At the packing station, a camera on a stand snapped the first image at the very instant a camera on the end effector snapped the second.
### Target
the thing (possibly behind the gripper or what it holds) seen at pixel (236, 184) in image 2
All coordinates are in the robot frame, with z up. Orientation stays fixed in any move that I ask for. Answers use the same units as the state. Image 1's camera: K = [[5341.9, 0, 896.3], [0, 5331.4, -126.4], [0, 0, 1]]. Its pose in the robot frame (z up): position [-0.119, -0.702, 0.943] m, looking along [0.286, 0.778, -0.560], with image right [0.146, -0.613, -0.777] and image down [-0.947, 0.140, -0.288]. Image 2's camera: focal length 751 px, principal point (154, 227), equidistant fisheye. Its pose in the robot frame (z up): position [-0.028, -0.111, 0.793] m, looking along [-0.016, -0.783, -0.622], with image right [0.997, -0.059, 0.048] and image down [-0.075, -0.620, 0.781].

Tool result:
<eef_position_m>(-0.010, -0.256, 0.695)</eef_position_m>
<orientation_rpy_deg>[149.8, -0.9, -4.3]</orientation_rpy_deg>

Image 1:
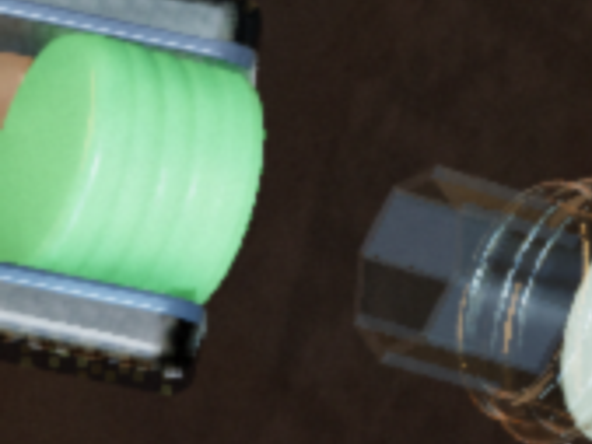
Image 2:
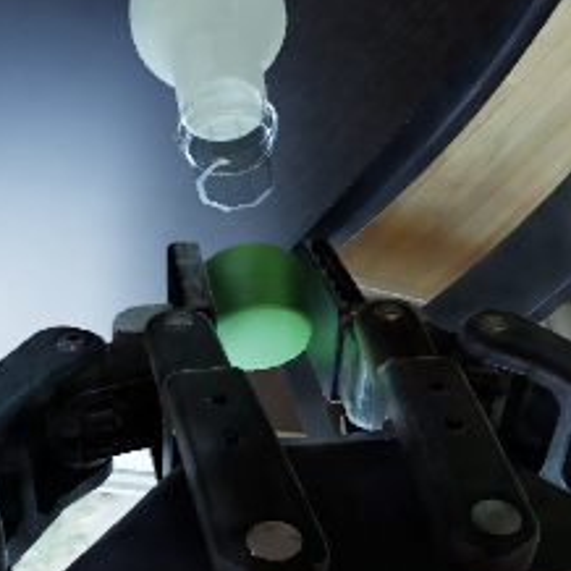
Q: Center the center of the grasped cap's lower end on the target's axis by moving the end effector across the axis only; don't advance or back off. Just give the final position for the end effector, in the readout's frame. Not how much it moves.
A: (-0.010, -0.253, 0.695)
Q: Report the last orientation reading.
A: [149.8, -0.9, -4.3]
